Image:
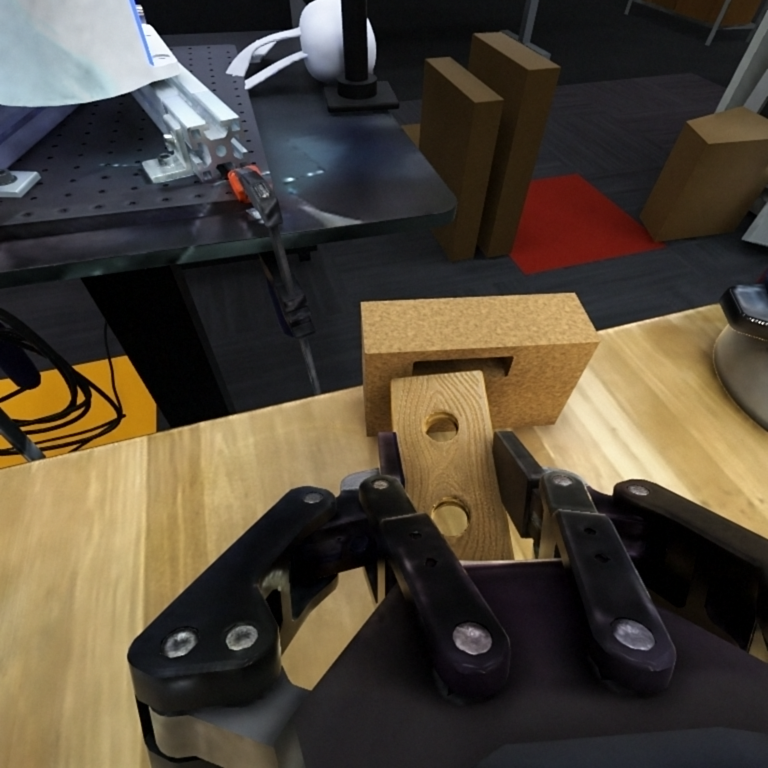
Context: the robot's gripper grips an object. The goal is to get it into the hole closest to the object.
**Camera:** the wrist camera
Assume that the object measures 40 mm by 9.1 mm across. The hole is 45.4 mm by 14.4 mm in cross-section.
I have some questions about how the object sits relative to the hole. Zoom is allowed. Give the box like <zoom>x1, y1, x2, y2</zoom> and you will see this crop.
<zoom>300, 330, 590, 620</zoom>
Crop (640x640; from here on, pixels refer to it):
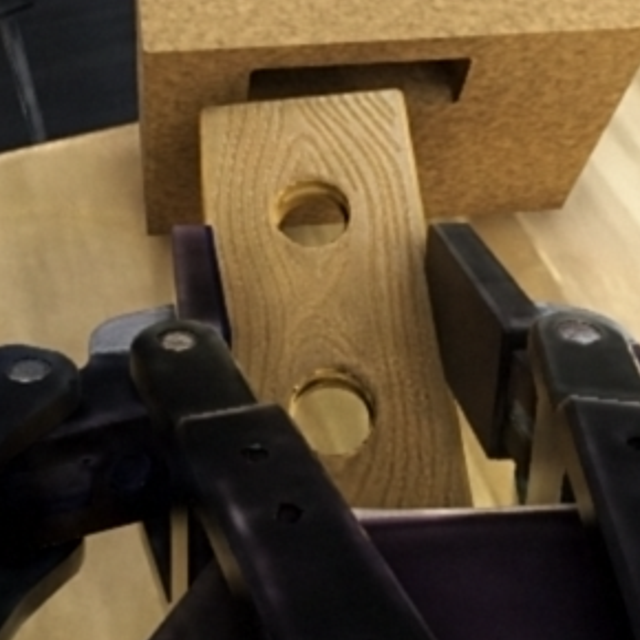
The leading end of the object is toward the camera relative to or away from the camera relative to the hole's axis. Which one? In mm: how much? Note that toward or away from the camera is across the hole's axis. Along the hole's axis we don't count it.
4.0 mm toward
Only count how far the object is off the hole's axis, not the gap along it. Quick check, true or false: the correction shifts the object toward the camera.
False
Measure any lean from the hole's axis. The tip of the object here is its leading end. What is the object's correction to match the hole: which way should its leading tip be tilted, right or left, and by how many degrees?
Left, 5 degrees
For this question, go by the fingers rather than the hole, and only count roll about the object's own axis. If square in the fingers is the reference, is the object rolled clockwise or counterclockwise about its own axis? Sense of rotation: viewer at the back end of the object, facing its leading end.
counterclockwise
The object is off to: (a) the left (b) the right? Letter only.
a
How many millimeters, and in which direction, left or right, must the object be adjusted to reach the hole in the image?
12.1 mm, right
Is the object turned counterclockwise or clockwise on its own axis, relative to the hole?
counterclockwise
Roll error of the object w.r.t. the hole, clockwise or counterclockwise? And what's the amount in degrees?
9° counterclockwise
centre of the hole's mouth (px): (357, 87)
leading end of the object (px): (300, 107)
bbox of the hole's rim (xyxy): [245, 57, 473, 115]
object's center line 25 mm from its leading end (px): (311, 217)
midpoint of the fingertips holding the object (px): (317, 273)
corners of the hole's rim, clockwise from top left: (250, 69), (473, 57), (457, 103), (245, 115)
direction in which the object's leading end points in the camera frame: [-0.02, -0.83, 0.56]
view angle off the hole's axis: 51°
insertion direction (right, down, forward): [-0.09, -0.77, 0.63]
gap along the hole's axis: 5.0 mm
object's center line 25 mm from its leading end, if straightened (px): (321, 210)
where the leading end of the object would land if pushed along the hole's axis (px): (296, 88)
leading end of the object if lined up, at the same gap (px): (362, 105)
